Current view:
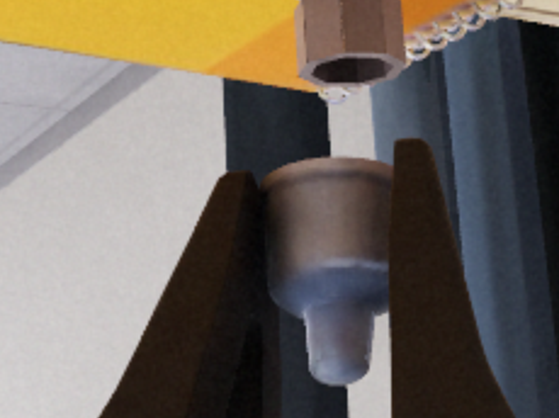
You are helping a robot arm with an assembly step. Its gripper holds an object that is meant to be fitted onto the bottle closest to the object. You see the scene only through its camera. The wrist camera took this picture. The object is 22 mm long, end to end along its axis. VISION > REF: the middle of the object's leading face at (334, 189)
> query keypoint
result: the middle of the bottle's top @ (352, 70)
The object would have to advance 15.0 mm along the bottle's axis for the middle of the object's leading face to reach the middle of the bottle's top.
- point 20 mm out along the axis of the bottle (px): (364, 237)
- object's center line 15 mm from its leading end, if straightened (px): (344, 322)
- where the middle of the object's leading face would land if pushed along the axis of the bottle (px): (326, 63)
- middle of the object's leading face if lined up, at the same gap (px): (361, 194)
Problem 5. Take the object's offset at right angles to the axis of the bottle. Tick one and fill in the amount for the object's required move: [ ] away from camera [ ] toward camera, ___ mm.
Away from camera, 3.4 mm
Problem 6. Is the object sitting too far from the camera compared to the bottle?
No
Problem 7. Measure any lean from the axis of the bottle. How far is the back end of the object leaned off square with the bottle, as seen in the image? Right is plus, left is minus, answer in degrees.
-2°
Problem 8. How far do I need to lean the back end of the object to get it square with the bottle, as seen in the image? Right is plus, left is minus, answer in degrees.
2°
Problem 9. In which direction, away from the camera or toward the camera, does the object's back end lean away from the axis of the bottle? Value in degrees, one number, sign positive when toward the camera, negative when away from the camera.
+12
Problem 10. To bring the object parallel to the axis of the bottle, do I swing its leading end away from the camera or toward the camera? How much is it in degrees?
12 deg toward
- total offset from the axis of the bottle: 4.5 mm
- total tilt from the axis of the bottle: 12 deg
